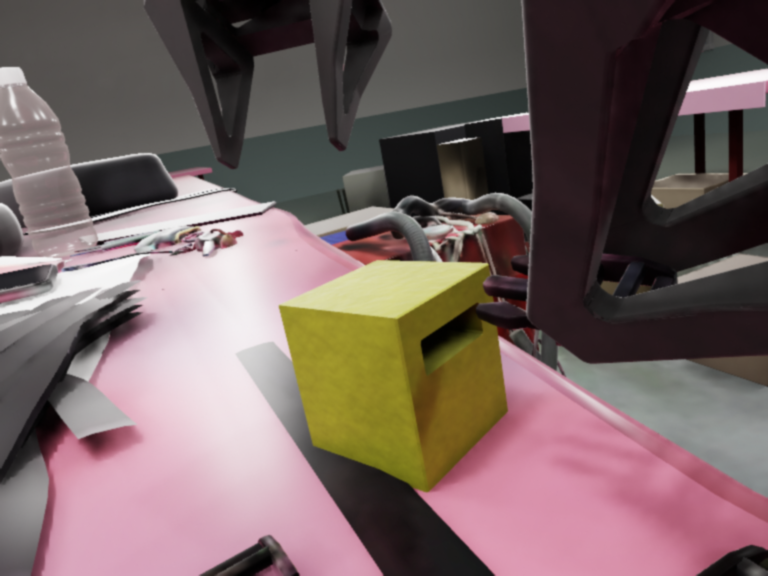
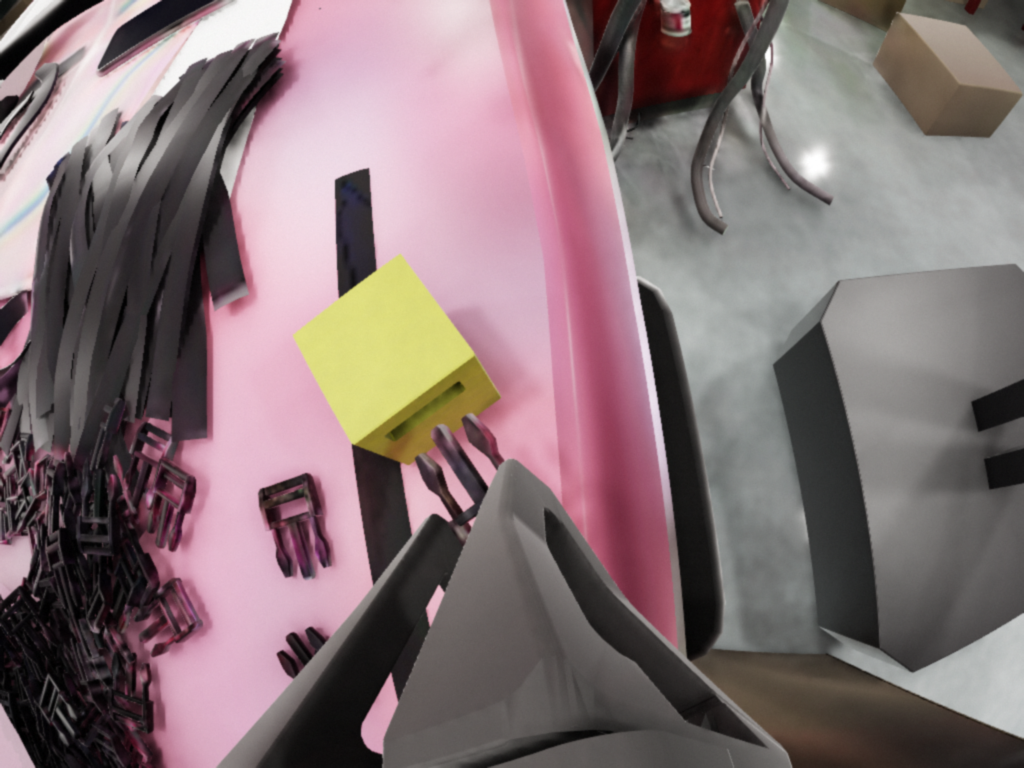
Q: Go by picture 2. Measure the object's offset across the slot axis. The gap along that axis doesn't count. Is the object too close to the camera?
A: Yes.
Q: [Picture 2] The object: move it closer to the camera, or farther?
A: Farther
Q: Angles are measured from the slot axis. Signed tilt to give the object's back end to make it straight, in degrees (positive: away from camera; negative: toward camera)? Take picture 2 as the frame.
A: -4°
